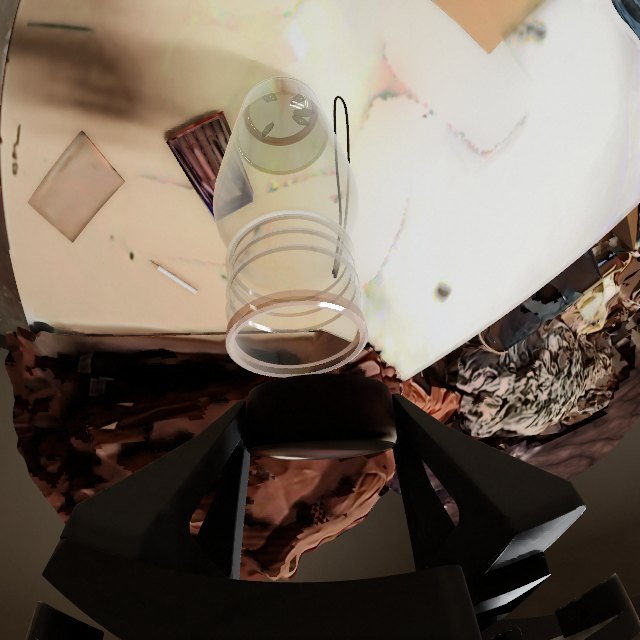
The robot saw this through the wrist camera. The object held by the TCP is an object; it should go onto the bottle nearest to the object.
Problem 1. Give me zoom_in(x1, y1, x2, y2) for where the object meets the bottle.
zoom_in(160, 270, 410, 520)
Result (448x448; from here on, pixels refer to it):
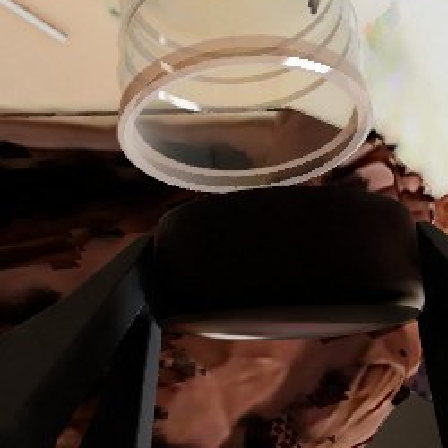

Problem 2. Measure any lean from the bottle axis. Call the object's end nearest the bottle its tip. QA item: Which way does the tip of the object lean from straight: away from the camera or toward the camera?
The tip leans 4° toward the camera.

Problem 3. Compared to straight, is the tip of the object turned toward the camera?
Yes

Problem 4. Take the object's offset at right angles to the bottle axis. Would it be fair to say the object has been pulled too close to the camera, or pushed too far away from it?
pushed

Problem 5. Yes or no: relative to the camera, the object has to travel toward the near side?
Yes

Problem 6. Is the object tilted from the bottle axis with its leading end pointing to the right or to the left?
right
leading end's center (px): [284, 231]
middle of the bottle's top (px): [246, 139]
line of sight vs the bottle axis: 59°
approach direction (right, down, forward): [-0.12, -0.81, 0.58]
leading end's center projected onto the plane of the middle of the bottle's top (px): [279, 191]
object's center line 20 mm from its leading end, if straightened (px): [296, 324]
